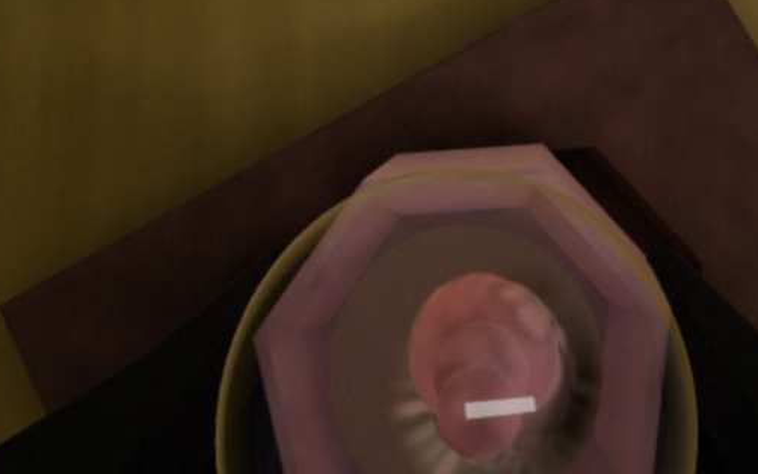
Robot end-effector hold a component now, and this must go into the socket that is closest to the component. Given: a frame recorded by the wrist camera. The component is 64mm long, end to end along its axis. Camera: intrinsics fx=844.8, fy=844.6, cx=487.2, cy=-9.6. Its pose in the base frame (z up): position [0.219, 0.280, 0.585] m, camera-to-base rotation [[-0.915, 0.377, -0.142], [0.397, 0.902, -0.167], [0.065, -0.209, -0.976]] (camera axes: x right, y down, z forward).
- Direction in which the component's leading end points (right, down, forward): [0.02, 0.20, 0.98]
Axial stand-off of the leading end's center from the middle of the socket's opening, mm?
Can't tell exactly from nearly end-on: roughly 0 to 8 mm. A look from the side would settle it.
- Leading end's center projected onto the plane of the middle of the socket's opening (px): (479, 304)
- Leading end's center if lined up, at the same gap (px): (533, 323)
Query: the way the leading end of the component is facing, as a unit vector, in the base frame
[-0.08, 0.03, -1.00]
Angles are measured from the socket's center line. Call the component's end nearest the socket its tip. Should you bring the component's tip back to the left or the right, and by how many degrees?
The left, 5°
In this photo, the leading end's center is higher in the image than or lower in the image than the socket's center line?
Higher
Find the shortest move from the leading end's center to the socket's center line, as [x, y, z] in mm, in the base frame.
[-6.1, 5.2, 0.0]
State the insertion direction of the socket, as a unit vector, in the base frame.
[0.00, 0.00, -1.00]
